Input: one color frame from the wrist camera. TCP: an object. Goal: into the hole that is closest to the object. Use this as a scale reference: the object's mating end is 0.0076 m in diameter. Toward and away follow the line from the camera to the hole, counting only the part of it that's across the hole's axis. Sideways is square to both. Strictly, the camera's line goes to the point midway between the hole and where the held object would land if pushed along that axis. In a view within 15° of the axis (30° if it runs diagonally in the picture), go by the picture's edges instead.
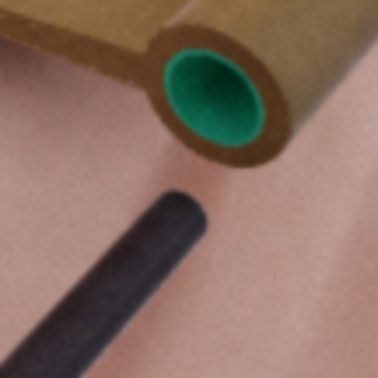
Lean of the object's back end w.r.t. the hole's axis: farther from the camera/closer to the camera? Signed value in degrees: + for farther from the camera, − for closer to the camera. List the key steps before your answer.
If it were straight, the object would be seen about 52° from end-on
It's seen about 57° from end-on
Its back end leans 57 - 52 = 5° farther from the camera, so its leading end points closer to the camera
=> 5

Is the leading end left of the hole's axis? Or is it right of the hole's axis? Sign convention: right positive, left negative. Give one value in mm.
6.6

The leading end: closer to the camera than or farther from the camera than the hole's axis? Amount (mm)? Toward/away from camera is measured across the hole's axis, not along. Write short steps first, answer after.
Leading end at (191, 204), hole at (213, 98)
Gap along the axis ≈ 8.1 mm
Pushed straight in, it lands at (227, 165)
Its miss has a component of 40.1 px farther from the camera
Scale that way ≈ 5.51 px/mm
Offset = 40.1 / 5.51 = 7.3 mm
=> 7.3 mm farther
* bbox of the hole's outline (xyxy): [169, 54, 258, 140]
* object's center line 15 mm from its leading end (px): (115, 288)
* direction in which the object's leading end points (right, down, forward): [0.63, -0.59, 0.50]
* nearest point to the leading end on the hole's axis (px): (175, 137)
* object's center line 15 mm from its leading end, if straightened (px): (119, 284)
